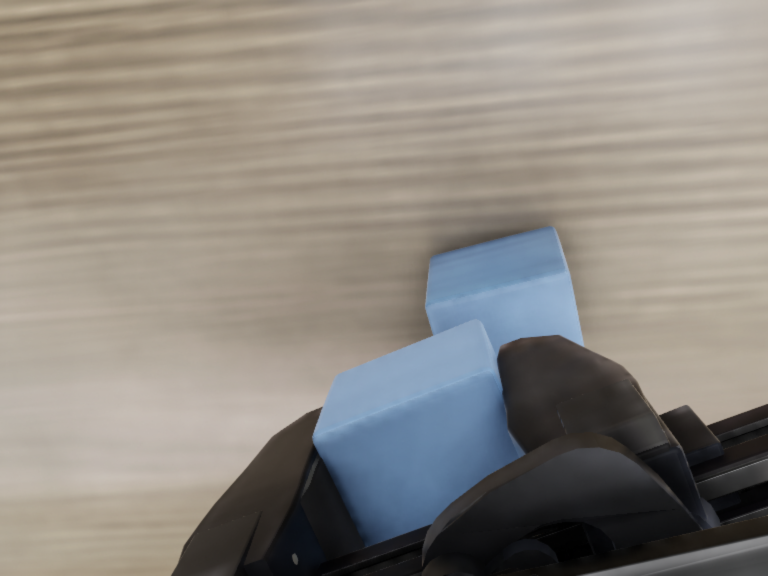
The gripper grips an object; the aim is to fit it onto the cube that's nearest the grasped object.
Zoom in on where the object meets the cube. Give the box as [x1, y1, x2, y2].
[280, 116, 740, 576]
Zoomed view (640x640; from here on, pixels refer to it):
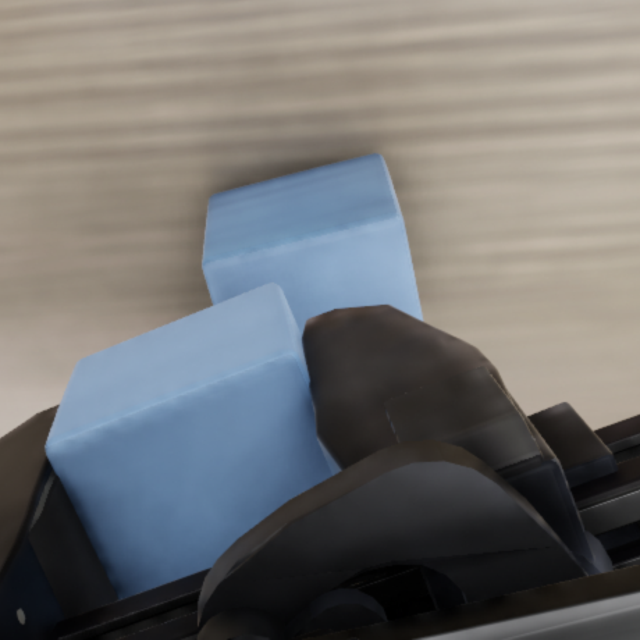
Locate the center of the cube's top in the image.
[320, 326]
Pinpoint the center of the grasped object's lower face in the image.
[215, 414]
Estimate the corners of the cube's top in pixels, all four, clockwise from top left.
[198, 261], [402, 215], [438, 388], [246, 426]
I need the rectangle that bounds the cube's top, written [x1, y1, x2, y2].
[198, 215, 438, 426]
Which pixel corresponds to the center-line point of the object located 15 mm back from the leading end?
[215, 463]
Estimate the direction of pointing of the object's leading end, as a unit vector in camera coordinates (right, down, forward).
[0.07, -0.23, 0.97]
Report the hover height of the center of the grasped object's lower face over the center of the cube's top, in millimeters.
19.4 mm
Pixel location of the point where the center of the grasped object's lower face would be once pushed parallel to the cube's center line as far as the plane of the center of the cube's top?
[218, 342]
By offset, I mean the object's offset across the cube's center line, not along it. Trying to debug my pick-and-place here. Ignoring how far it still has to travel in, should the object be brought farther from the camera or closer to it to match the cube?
Closer
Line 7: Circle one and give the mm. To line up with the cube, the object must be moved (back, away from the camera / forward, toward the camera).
Forward, toward the camera, 2.0 mm
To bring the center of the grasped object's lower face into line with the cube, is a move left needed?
No
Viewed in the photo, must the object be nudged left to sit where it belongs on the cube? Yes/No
No
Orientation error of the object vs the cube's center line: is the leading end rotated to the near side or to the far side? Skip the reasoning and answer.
Far side
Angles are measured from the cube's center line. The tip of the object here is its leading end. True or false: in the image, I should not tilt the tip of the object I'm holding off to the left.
True
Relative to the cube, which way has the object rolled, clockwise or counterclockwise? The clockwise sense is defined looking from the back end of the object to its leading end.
Counterclockwise
